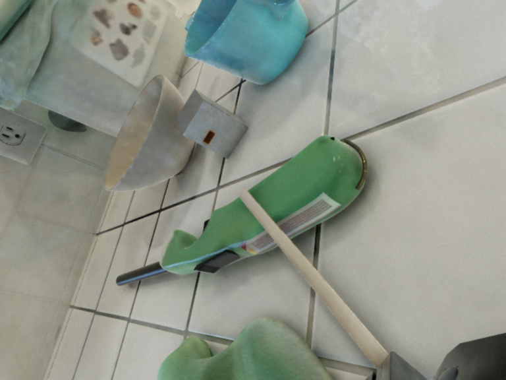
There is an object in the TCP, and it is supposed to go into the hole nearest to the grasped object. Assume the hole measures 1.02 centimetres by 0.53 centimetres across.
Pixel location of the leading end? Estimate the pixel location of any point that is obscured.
(241, 191)

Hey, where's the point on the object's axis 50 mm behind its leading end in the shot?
(284, 243)

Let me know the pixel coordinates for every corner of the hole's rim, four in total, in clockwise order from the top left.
(209, 130), (215, 133), (208, 144), (202, 141)

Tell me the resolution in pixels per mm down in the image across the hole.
1.2

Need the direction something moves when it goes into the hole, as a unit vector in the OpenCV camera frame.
[-0.35, -0.48, 0.80]

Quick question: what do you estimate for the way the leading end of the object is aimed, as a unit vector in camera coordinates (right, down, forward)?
[-0.43, -0.48, 0.76]

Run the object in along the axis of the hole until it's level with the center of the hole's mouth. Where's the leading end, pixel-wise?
(207, 138)

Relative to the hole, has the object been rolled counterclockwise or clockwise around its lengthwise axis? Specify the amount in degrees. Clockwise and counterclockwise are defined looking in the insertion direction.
Hard to tell from this view: somewhere between 14° clockwise and 18° counterclockwise. I'd look again from closer, or from another side.

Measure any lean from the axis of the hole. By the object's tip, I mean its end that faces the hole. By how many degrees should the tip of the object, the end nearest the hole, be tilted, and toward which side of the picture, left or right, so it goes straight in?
5° to the right

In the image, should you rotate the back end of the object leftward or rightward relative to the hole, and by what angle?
Leftward, 5°
